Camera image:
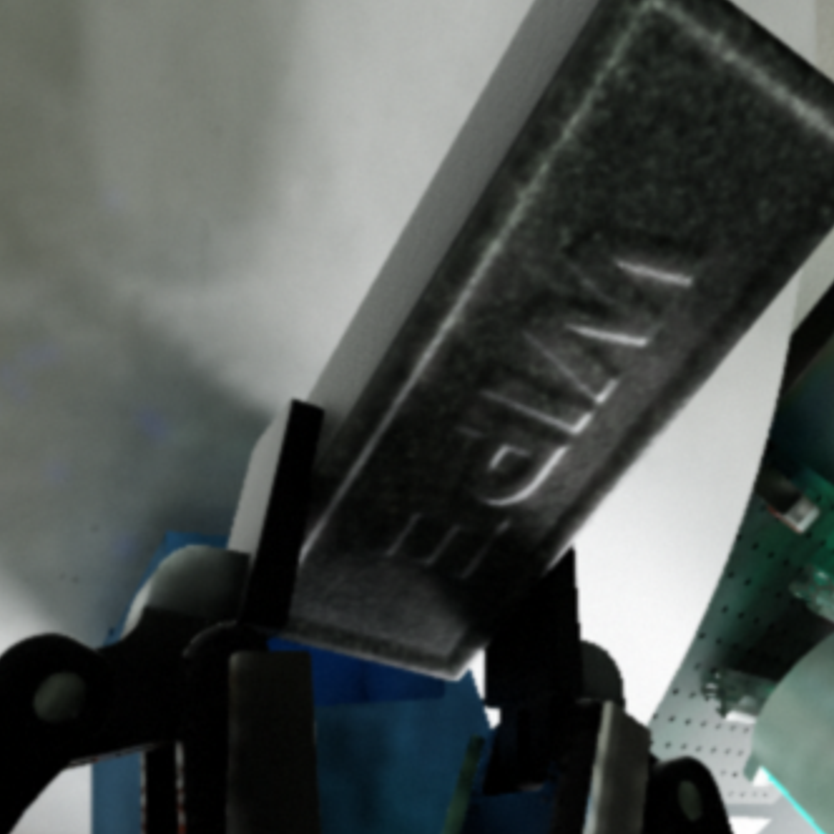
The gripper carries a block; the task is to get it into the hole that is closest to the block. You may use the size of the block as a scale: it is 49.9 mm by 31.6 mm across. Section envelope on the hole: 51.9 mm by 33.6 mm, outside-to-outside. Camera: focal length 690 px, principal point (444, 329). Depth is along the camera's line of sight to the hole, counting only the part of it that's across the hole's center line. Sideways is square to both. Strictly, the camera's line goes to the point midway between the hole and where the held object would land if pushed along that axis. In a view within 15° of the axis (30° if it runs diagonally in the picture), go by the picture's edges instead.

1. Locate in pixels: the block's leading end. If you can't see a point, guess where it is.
(346, 594)

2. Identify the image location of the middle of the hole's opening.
(338, 632)

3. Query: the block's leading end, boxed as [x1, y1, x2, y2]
[222, 507, 458, 687]

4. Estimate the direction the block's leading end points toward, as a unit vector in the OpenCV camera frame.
[-0.50, 0.79, 0.35]

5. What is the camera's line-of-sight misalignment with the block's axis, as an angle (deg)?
48 deg

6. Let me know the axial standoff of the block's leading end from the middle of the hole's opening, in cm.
2.2 cm

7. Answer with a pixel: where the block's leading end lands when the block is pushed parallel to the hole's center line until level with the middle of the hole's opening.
(302, 655)

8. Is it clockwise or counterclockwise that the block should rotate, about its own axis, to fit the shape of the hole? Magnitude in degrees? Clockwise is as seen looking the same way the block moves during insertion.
Counterclockwise, 14 deg

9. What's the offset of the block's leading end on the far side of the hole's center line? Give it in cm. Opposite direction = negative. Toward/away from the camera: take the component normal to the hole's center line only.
-1.1

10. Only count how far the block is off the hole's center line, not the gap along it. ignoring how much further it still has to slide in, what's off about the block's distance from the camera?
it's too close

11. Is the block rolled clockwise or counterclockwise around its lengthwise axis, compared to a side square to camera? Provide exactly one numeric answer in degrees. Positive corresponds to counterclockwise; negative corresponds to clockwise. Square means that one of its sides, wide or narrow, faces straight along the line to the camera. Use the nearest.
28

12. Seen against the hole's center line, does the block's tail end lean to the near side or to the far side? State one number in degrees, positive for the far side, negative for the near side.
3

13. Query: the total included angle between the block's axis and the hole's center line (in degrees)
4 deg
